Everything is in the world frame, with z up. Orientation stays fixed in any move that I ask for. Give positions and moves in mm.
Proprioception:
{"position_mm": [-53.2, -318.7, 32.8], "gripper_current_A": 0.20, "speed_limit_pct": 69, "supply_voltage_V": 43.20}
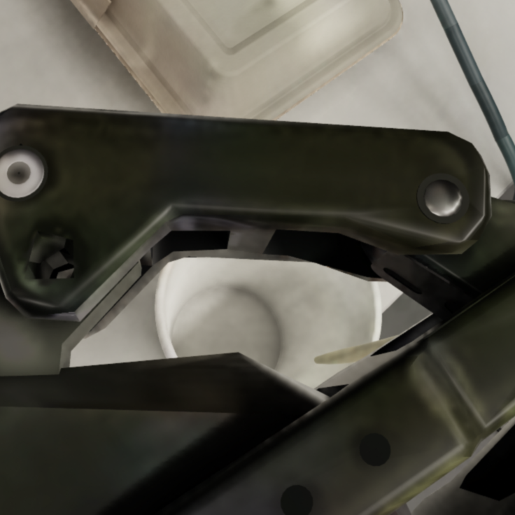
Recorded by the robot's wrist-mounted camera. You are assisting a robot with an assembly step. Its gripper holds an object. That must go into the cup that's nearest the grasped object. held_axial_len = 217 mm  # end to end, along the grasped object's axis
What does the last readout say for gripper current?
0.20 A
